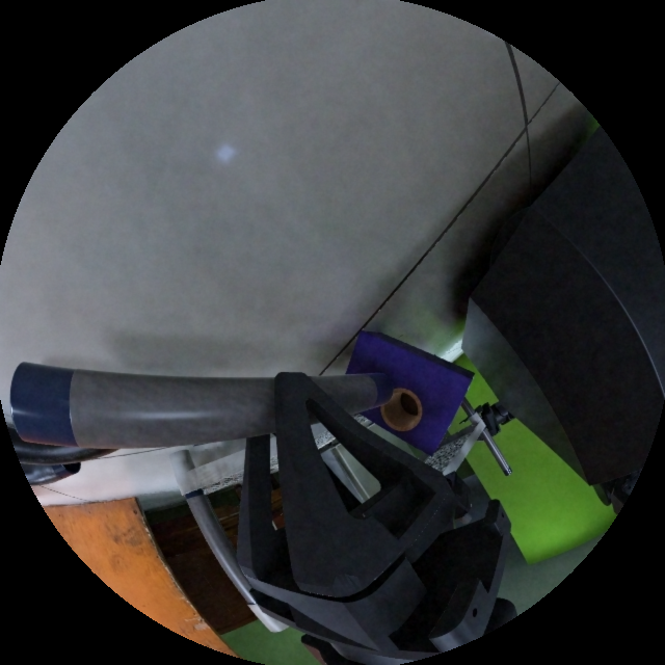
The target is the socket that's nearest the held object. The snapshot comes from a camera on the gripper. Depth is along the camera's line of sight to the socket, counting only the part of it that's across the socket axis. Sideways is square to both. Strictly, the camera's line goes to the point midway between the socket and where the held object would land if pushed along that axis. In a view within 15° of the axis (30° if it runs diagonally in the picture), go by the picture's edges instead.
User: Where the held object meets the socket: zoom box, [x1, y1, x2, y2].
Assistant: [320, 310, 460, 450]
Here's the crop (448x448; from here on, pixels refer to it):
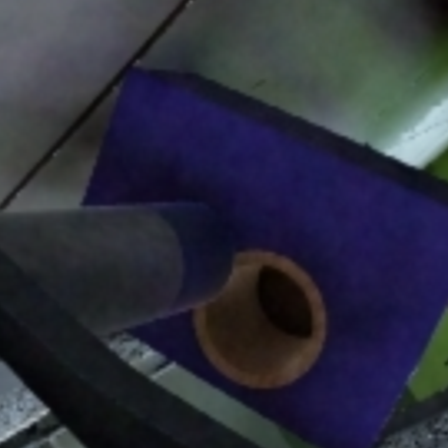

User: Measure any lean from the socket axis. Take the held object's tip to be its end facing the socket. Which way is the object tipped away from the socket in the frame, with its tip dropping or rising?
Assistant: dropping

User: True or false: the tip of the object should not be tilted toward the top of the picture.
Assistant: False

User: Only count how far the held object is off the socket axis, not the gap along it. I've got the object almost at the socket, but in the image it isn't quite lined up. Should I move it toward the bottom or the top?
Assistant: bottom

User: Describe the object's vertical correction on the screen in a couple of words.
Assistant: Move it down

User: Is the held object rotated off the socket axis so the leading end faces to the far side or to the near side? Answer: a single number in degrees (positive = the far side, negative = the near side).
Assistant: -1
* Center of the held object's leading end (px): (187, 254)
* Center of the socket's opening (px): (257, 320)
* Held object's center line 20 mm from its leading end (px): (137, 263)
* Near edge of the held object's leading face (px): (229, 230)
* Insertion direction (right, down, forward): [0.62, 0.04, 0.79]
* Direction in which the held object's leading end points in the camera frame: [0.66, 0.11, 0.74]
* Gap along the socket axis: 20.9 mm
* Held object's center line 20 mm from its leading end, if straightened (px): (142, 270)
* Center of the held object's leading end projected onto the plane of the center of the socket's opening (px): (225, 240)
